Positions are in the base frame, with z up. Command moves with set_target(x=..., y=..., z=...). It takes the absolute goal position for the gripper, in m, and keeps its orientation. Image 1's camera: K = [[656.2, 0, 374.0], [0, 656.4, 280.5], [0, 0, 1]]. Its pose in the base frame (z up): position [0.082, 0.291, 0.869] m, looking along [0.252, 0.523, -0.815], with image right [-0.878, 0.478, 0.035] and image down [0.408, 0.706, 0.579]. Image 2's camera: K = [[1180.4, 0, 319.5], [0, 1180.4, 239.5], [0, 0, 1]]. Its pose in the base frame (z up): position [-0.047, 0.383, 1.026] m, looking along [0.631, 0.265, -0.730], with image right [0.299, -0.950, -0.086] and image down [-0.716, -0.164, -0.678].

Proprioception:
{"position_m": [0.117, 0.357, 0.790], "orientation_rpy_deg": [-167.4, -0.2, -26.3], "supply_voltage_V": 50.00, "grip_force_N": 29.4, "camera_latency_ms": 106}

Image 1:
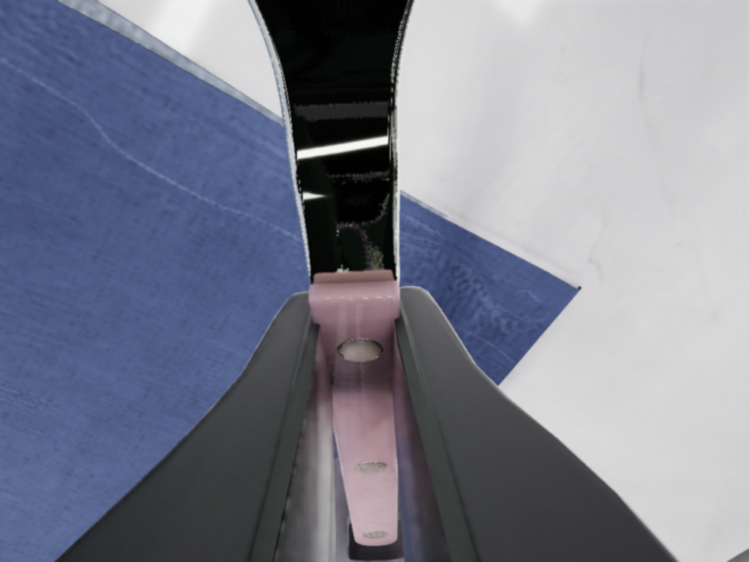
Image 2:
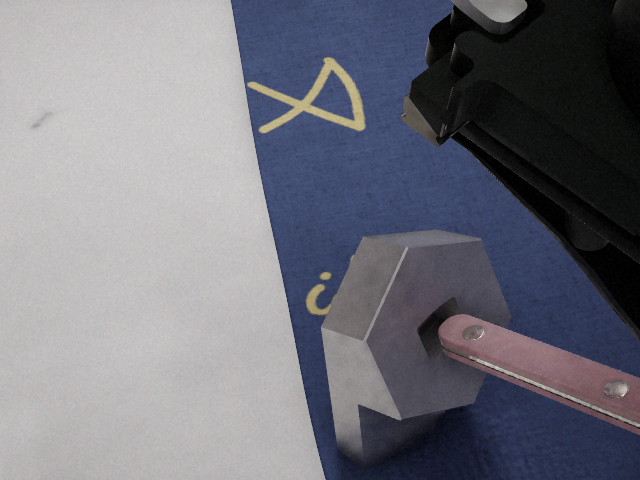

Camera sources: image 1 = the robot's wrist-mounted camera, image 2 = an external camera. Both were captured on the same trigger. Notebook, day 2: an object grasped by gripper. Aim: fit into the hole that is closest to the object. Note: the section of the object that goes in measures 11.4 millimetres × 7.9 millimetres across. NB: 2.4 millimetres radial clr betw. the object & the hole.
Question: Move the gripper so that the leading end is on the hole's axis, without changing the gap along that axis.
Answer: set_target(x=0.117, y=0.357, z=0.791)
